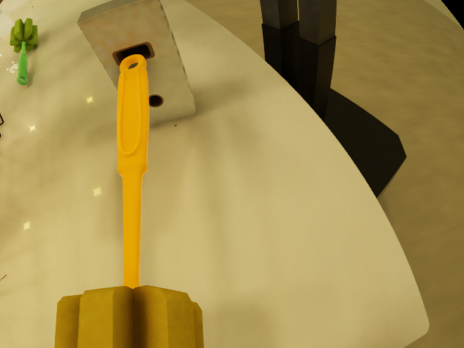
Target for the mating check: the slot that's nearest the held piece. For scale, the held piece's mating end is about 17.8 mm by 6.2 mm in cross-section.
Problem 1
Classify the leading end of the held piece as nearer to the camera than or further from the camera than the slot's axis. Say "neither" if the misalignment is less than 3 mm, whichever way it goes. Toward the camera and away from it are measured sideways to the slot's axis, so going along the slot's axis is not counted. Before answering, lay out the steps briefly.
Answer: Leading end at (133, 57), slot at (133, 54)
Gap along the axis ≈ 1.4 mm
Pushed straight in, it lands at (133, 56)
Its miss has a component of 2.3 px further from the camera
Scale that way ≈ 1.16 px/mm
Offset = 2.3 / 1.16 = 2.0 mm
=> neither

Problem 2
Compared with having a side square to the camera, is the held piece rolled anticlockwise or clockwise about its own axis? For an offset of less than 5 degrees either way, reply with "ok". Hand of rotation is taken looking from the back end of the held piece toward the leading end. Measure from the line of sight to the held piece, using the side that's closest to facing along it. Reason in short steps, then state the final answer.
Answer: Across its leading end, its midline runs from (126, 59) to (139, 55)
Square to the camera, that would run from (125, 57) to (140, 57)
So it's rolled about 22° anticlockwise
=> Anticlockwise

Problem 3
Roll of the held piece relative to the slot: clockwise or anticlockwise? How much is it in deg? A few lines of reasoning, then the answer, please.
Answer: Across its leading end, its midline runs from (126, 59) to (139, 55)
Matched to the slot, that would run from (126, 59) to (139, 55)
So it's rolled about 0°
=> 0 degrees

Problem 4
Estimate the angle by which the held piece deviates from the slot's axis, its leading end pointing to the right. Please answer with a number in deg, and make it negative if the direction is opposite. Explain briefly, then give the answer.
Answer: Leading end at (133, 57)
50 mm back along its center line: (132, 98)
If it were straight, that would be at (132, 98)
The difference has a component of 0.7 px to the right
At about 1.75 px/mm, that's 0.7 / 1.75 = 0.4 mm
Its back end leans asin(0.4 / 50) = 0° that way
=> 0

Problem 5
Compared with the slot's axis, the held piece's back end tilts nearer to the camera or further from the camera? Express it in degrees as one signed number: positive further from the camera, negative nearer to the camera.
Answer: 0

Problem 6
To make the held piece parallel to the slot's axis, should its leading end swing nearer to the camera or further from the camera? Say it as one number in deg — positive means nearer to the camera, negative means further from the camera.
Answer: 0
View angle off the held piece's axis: 30 degrees
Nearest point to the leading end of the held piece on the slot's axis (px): (133, 55)
